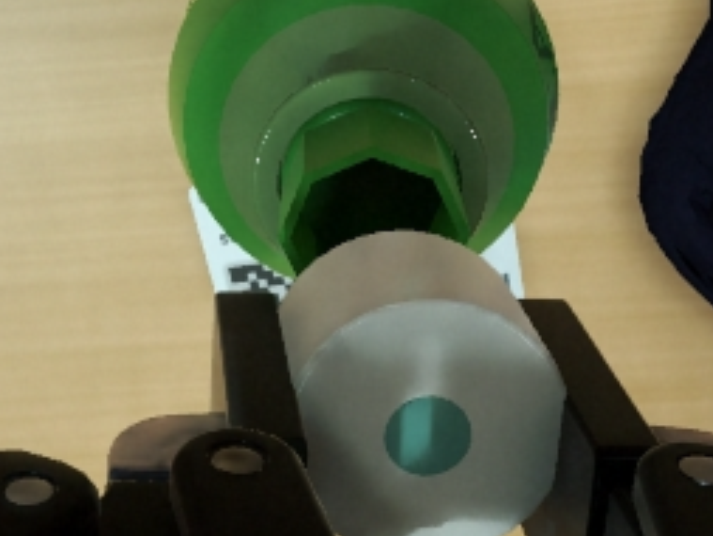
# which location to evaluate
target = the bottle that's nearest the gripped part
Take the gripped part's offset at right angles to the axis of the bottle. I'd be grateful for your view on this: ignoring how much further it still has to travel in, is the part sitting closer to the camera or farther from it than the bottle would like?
farther
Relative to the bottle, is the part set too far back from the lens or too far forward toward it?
Too far back from the lens, 5.1 mm.
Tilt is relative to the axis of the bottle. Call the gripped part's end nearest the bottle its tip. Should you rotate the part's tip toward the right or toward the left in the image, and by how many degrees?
Toward the right, 6°
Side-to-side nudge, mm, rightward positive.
-1.2 mm
